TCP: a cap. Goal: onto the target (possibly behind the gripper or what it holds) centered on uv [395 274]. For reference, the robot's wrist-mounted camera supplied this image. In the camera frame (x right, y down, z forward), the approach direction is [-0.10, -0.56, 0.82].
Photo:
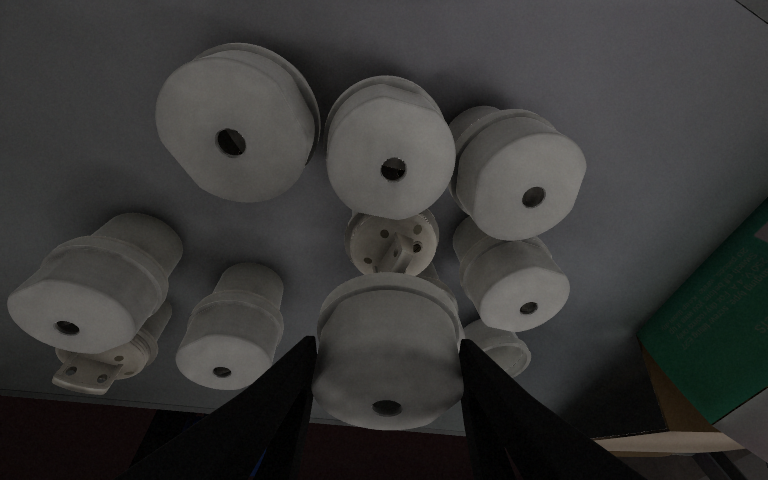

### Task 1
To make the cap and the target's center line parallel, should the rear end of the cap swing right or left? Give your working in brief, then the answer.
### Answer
Leading end at x=388, y=323
30 mm back along its center line: x=386, y=404
If it were straight, that would be at x=399, y=403
The difference has a component of 12.6 px left
At about 3.43 px/mm, that's 12.6 / 3.43 = 3.7 mm
Its rear end leans asin(3.7 / 30) = 7° that way, so its leading end points right
Answer: right
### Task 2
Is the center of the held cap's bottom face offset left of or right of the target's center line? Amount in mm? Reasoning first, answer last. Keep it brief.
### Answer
Leading end at x=388, y=323, target at x=395, y=274
Gap along the axis ≈ 26.8 mm
Pushed straight on, it lands at x=381, y=276
Its miss has a component of 13.6 px left
Scale that way ≈ 2.28 px/mm
Offset = 13.6 / 2.28 = 6.0 mm
Answer: left, 6.0 mm
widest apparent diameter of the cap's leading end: 138 px
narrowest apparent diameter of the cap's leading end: 93 px
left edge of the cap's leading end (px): x=321, y=328
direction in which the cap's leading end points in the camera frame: [0.02, -0.57, 0.82]
